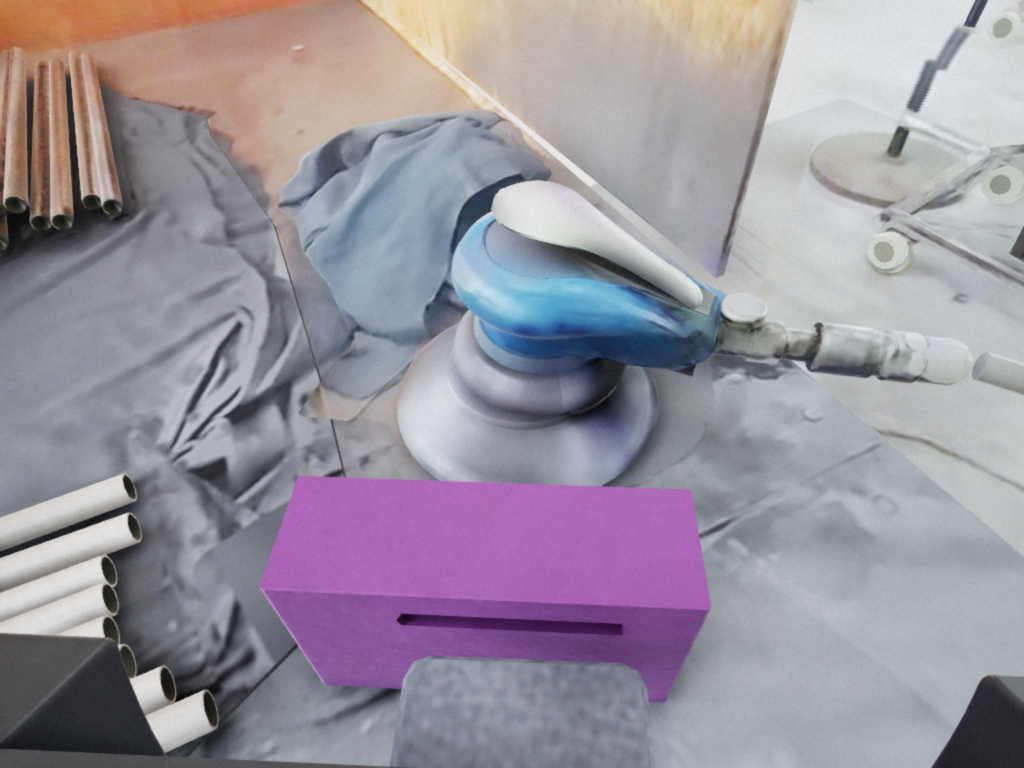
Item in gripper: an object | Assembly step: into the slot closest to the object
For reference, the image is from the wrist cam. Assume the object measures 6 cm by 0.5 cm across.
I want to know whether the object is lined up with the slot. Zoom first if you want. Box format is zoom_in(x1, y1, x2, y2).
zoom_in(300, 278, 790, 768)
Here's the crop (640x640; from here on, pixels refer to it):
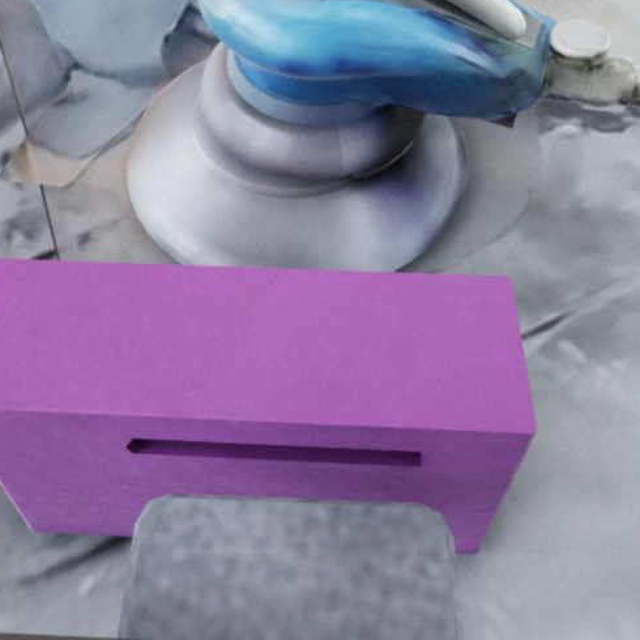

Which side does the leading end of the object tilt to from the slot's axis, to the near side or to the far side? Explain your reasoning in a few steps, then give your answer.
If it were straight, the object would be seen about 70° from end-on
It's seen about 68° from end-on
Its rear end leans 70 - 68 = 2° to the near side, so its leading end points to the far side
=> far side

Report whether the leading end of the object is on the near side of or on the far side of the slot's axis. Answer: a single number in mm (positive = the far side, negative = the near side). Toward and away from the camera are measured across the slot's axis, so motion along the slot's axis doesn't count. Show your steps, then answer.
Leading end at (293,497), slot at (275,452)
Gap along the axis ≈ 10.2 mm
Pushed straight in, it lands at (295,446)
Its miss has a component of 7.6 px to the near side
Scale that way ≈ 2.06 px/mm
Offset = 7.6 / 2.06 = 3.7 mm
=> -3.7

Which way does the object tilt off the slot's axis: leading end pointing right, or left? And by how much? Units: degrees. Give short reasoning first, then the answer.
Leading end at (293,497)
20 mm back along its center line: (290,612)
If it were straight, that would be at (289,613)
The difference has a component of 1.4 px right
At about 5.67 px/mm, that's 1.4 / 5.67 = 0.2 mm
Its rear end leans asin(0.2 / 20) = 1° that way, so its leading end points left
=> 1 deg left

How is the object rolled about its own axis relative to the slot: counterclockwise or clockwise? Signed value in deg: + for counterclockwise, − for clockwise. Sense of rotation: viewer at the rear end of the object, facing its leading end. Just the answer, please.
0
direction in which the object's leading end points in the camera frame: [0.04, -0.70, 0.71]
